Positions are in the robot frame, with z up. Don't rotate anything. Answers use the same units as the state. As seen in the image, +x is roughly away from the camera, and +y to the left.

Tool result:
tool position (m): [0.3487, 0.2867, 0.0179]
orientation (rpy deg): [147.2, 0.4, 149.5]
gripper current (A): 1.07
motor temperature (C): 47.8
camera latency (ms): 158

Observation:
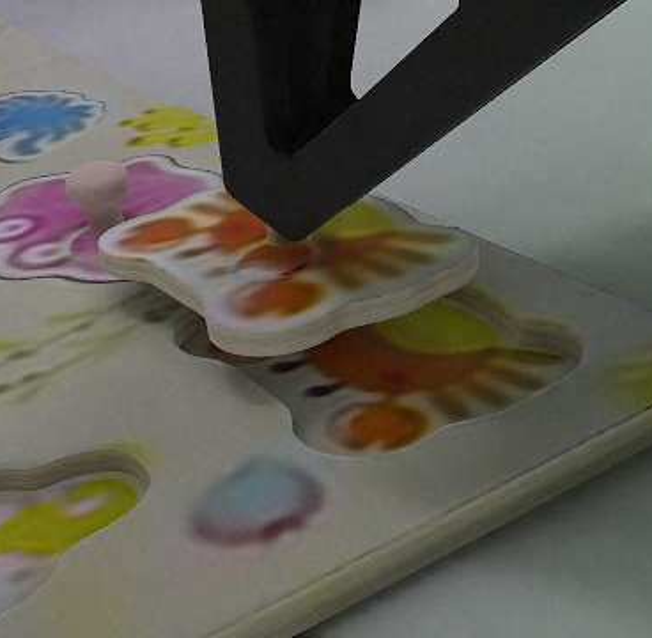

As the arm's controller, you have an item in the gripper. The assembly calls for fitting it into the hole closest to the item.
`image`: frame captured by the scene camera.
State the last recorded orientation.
[147.2, 0.4, 149.5]
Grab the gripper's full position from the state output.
[0.3487, 0.2867, 0.0179]
